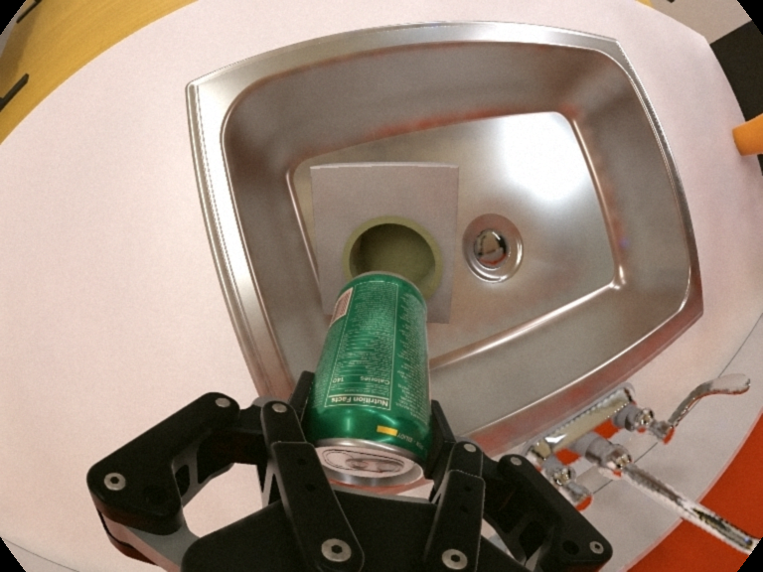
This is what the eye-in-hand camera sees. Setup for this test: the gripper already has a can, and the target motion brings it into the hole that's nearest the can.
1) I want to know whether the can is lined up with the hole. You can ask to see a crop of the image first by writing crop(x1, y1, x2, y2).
crop(160, 120, 560, 520)
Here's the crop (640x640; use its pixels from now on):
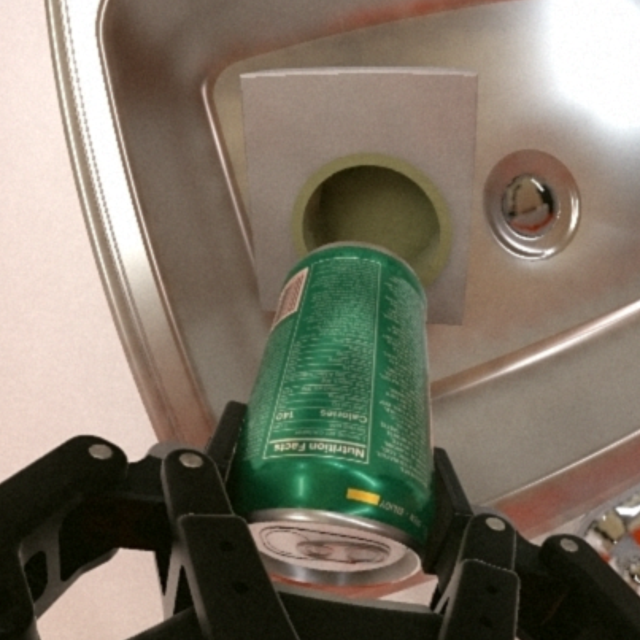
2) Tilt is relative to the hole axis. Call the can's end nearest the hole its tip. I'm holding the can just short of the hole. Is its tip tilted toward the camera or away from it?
Toward the camera.
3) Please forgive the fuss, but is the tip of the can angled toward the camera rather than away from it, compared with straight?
Yes
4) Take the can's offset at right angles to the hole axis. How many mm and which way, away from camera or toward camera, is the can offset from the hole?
12 mm away from the camera.
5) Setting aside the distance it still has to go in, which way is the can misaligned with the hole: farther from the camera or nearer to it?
Farther
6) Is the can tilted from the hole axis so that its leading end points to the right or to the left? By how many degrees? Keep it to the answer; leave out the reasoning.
Left, 9°
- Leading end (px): (354, 296)
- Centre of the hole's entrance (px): (369, 233)
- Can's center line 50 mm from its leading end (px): (341, 400)
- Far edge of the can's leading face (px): (335, 340)
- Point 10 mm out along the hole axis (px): (366, 241)
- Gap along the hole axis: 33 mm
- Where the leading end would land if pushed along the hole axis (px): (367, 260)
